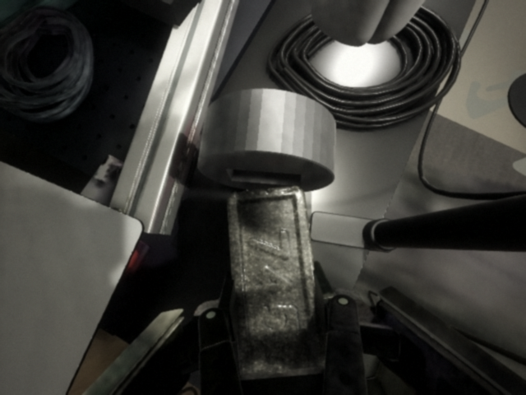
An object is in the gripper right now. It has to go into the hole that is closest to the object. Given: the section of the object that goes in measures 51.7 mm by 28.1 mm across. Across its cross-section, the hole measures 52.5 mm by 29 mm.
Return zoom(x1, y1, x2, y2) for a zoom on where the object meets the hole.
zoom(150, 120, 410, 380)
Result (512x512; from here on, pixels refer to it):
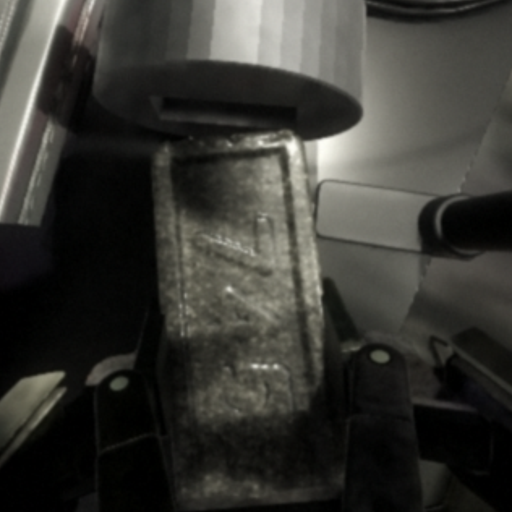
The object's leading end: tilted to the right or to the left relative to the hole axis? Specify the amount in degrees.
11° left
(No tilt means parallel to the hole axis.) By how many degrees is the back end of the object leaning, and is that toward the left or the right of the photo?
11°, toward the right.
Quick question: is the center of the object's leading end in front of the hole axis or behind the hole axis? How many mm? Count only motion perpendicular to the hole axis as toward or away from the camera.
2.0 mm behind
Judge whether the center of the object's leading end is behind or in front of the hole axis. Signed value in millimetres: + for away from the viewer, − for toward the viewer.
2.0
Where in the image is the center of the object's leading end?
[225, 140]
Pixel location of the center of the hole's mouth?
[226, 114]
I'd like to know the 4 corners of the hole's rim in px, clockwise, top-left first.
[144, 95], [306, 107], [295, 130], [160, 119]
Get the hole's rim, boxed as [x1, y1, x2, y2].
[144, 95, 306, 130]
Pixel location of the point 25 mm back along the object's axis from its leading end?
[233, 210]
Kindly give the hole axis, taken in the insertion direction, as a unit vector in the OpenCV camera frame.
[0.09, -0.98, 0.19]
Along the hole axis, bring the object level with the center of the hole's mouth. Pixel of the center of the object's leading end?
[227, 115]
